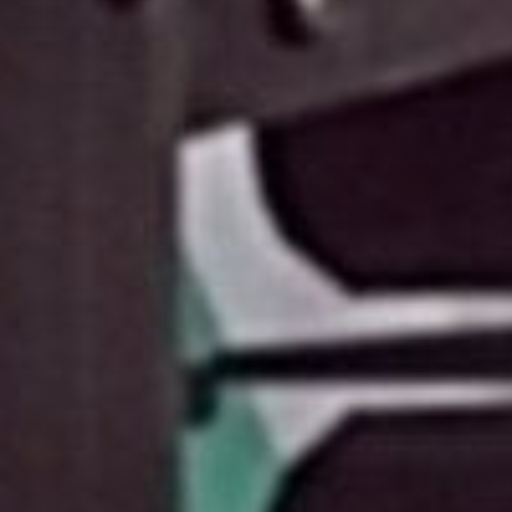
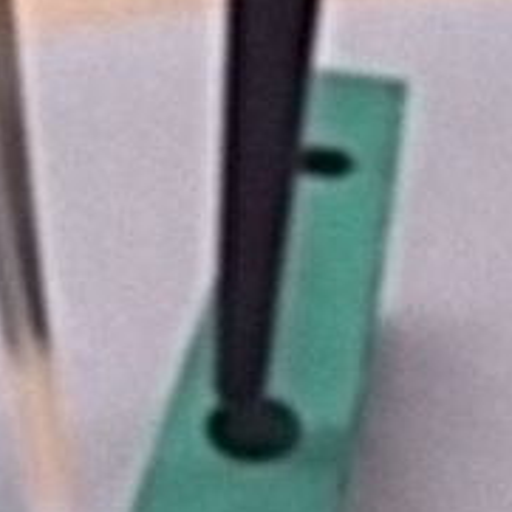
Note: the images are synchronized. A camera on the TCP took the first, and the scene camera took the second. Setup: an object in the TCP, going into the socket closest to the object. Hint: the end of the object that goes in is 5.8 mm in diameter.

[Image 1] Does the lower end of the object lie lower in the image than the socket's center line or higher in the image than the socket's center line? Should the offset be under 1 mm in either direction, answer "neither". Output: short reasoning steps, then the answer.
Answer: Leading end at (212, 367), socket at (194, 396)
Gap along the axis ≈ 5.0 mm
Pushed straight in, it lands at (191, 372)
Its miss has a component of 23.1 px up in the image
Scale that way ≈ 8.89 px/mm
Offset = 23.1 / 8.89 = 2.6 mm
Final answer: higher

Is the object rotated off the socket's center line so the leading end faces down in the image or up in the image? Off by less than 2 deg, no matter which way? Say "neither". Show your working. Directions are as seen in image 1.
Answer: Leading end at (212, 367)
50 mm back along its center line: (475, 356)
If it were straight, that would be at (466, 300)
The difference has a component of 56.9 px down in the image
At about 10.24 px/mm, that's 56.9 / 10.24 = 5.6 mm
Its rear end leans asin(5.6 / 50) = 6° that way, so its leading end points up in the image
Final answer: up
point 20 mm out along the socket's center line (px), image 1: (283, 372)
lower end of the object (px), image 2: (237, 404)
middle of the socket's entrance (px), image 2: (253, 427)
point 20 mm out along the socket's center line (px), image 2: (262, 228)
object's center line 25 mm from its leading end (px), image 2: (265, 101)
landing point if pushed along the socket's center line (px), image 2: (236, 447)

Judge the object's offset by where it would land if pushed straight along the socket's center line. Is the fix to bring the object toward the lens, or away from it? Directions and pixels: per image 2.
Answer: Away from the lens, 2.3 mm.

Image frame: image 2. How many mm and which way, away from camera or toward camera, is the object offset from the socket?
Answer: 2.3 mm toward the camera.
